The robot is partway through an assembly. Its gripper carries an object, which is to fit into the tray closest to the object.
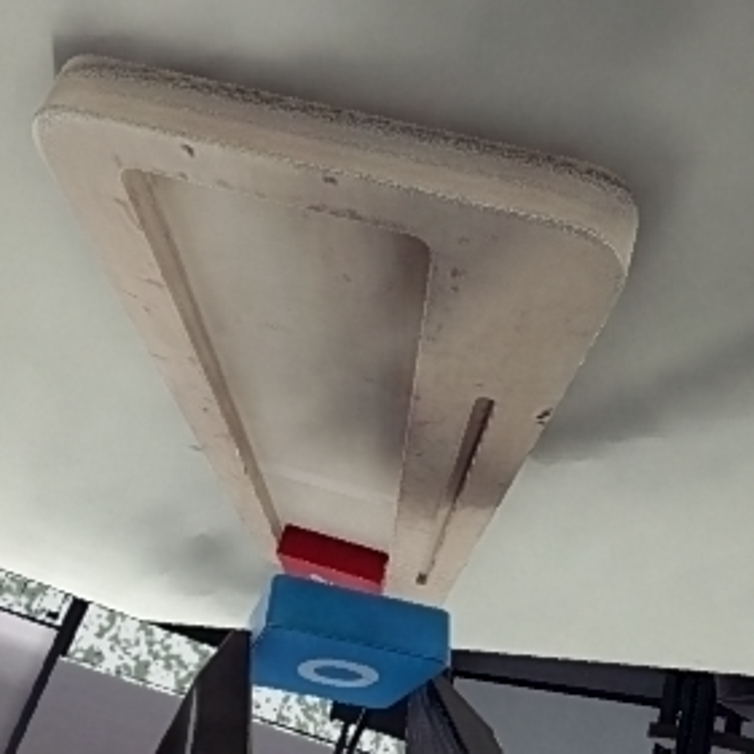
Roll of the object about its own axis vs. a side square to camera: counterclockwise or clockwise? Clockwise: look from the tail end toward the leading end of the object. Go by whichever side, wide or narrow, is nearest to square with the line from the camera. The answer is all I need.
clockwise

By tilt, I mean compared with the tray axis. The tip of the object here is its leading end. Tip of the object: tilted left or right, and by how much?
Left by 10.5°
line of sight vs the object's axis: 67.2°

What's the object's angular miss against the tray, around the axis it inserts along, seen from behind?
17.5 degrees clockwise

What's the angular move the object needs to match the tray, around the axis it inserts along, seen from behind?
17.5 degrees counterclockwise
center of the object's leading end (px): (339, 624)

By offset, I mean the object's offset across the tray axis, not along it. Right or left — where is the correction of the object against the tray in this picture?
Left

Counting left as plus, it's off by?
-15 mm
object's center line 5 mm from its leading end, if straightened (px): (330, 650)
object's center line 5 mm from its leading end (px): (336, 650)
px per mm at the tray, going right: 5.1

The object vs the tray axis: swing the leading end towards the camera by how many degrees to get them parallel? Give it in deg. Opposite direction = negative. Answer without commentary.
+15.4

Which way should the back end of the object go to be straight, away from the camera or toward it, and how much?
Away from the camera, 15.4 degrees.
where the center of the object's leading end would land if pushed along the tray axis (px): (381, 491)

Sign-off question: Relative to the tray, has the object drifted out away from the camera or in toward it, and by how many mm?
Out away from the camera, 3 mm

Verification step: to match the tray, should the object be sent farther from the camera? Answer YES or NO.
NO

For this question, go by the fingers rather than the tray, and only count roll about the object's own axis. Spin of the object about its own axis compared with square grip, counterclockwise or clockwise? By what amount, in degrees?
0.4° clockwise
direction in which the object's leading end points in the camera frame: [0.09, -0.85, 0.52]
